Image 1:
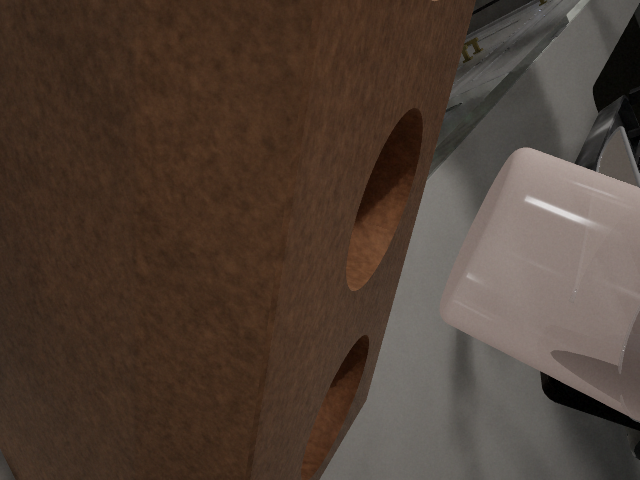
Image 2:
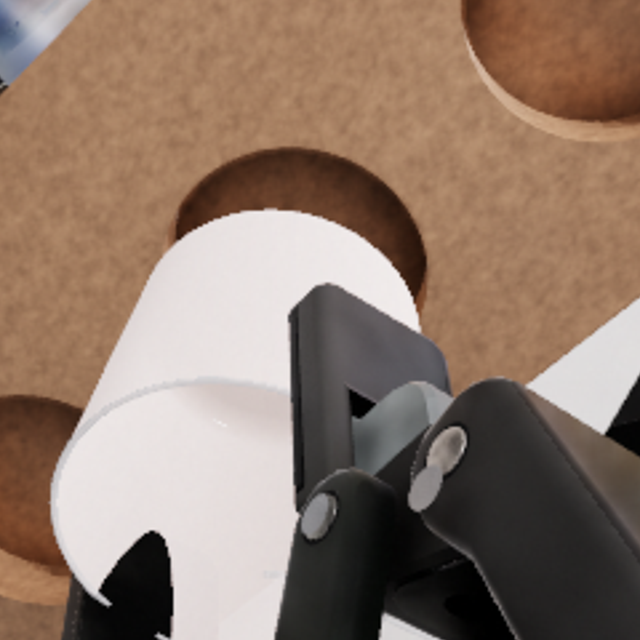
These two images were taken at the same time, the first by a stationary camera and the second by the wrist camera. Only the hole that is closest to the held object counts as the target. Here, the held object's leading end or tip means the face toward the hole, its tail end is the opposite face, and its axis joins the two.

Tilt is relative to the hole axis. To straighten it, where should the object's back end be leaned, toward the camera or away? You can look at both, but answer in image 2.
It should be leaned toward the camera.
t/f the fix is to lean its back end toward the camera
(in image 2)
true
